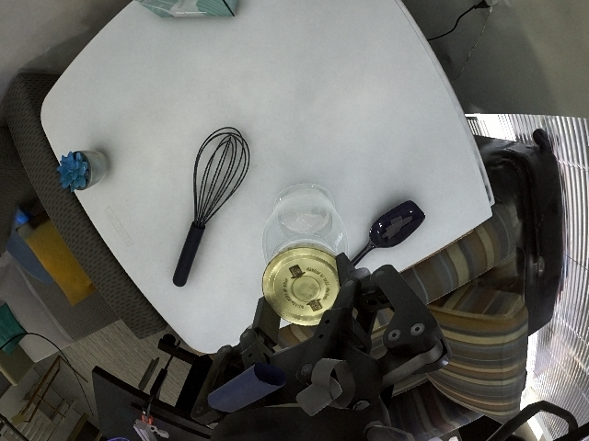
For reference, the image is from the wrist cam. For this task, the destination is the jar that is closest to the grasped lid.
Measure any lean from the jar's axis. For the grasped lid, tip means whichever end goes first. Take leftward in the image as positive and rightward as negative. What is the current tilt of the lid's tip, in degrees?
-7°
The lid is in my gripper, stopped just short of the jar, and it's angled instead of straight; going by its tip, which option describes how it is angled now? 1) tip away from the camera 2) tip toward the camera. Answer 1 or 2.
1
